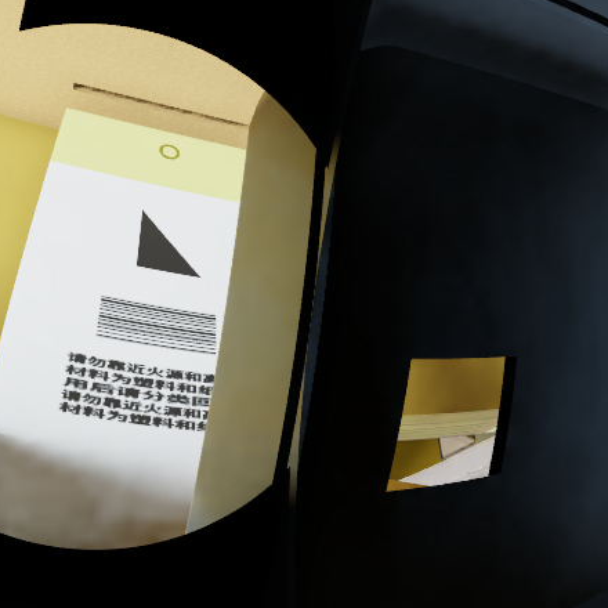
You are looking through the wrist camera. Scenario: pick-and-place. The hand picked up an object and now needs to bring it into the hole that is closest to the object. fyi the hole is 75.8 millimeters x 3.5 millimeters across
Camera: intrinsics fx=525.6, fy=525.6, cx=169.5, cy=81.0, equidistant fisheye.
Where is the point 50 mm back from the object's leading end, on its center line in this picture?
(161,252)

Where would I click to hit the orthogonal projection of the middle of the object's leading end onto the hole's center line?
(169,138)

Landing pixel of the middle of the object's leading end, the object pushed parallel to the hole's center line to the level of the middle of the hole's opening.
(172,104)

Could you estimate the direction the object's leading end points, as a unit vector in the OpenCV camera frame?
[0.05, -0.60, 0.80]

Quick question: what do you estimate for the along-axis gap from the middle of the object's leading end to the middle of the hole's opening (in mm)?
16.0 mm

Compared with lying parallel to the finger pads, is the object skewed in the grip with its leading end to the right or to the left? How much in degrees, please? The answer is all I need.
Left, 1°

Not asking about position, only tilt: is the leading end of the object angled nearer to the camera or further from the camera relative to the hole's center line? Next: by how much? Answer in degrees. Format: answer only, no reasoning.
Nearer, 1°

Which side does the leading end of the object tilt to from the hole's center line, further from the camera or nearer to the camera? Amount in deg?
Nearer, 1°

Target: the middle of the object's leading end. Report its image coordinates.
(170,133)

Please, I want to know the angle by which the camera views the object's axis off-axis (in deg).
43°

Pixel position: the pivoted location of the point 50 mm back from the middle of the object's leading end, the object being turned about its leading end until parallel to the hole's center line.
(160,250)

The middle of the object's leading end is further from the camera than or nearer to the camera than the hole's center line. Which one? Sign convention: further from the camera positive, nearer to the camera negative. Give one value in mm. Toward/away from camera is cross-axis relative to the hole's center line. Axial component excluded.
-2.6

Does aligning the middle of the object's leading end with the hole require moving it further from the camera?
Yes

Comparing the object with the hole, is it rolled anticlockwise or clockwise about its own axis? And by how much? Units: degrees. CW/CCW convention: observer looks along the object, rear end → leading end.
0°

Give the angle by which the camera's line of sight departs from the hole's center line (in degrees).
39°

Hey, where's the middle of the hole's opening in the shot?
(172,110)
